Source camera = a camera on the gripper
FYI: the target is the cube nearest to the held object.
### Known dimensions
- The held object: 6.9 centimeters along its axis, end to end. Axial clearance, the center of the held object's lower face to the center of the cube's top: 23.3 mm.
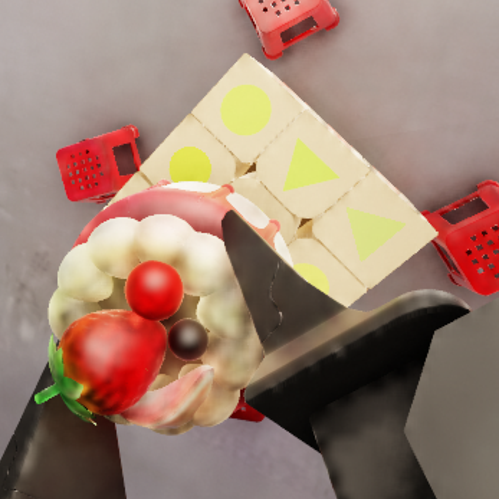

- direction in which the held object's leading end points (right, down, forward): [0.34, -0.10, 0.93]

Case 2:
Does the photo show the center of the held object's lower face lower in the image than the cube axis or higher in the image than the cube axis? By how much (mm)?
lower, 15.5 mm

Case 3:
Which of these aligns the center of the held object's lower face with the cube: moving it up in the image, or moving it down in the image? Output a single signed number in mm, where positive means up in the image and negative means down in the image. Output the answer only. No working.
15.5
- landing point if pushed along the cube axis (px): [213, 265]

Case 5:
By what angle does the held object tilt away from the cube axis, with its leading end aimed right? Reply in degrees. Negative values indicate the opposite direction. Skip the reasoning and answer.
0
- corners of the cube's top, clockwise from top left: [244, 50], [441, 233], [246, 392], [89, 220]
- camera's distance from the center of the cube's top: 19.3 cm
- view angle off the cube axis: 14 deg
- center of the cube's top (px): [245, 226]
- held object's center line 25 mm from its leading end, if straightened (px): [174, 307]
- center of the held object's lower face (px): [197, 282]
